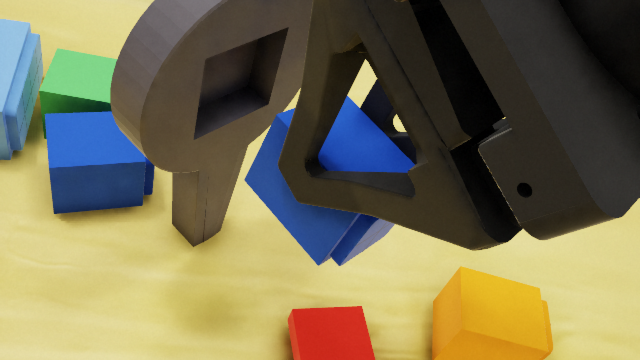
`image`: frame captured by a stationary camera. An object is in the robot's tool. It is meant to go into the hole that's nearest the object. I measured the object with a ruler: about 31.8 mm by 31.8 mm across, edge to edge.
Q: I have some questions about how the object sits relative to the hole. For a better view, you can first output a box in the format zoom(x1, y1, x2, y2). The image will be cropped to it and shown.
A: zoom(110, 0, 430, 320)
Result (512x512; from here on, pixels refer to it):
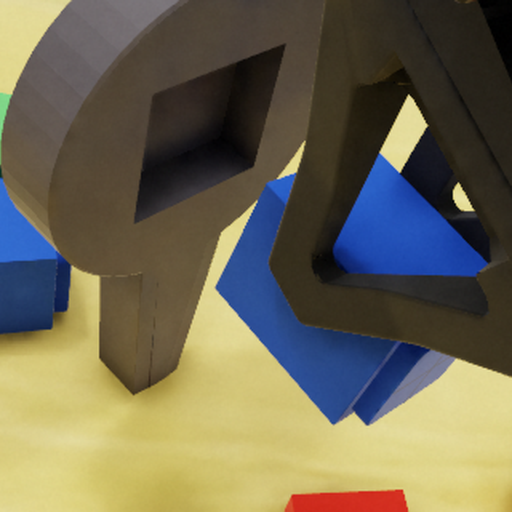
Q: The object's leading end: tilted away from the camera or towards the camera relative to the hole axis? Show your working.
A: Leading end at (292, 216)
30 mm back along its center line: (388, 319)
If it were straight, that would be at (395, 309)
The difference has a component of 1.9 px away from the camera
At about 1.33 px/mm, that's 1.9 / 1.33 = 1.4 mm
Its tail end leans asin(1.4 / 30) = 3° that way, so its leading end points towards the camera
Final answer: Towards
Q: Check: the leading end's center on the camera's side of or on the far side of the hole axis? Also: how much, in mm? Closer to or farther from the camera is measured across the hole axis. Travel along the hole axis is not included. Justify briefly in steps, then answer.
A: Leading end at (292, 216), hole at (209, 134)
Gap along the axis ≈ 28.2 mm
Pushed straight in, it lands at (204, 136)
Its miss has a component of 2.2 px towards the camera
Scale that way ≈ 2.36 px/mm
Offset = 2.2 / 2.36 = 0.9 mm
Final answer: 0.9 mm to the camera's side
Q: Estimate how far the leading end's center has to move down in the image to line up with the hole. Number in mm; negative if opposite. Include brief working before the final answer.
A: Leading end at (292, 216), hole at (209, 134)
Gap along the axis ≈ 28.2 mm
Pushed straight in, it lands at (204, 136)
Its miss has a component of 3.7 px down in the image
Scale that way ≈ 4.58 px/mm
Offset = 3.7 / 4.58 = 0.8 mm
Final answer: -0.8
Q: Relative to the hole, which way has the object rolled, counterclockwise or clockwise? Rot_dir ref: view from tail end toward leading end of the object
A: Clockwise
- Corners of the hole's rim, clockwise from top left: (152, 94), (286, 42), (253, 166), (133, 224)
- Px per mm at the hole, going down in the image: 4.6
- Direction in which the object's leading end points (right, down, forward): [-0.65, -0.71, 0.28]
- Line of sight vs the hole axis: 60°
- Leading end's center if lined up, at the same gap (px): (296, 214)
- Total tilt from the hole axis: 6°
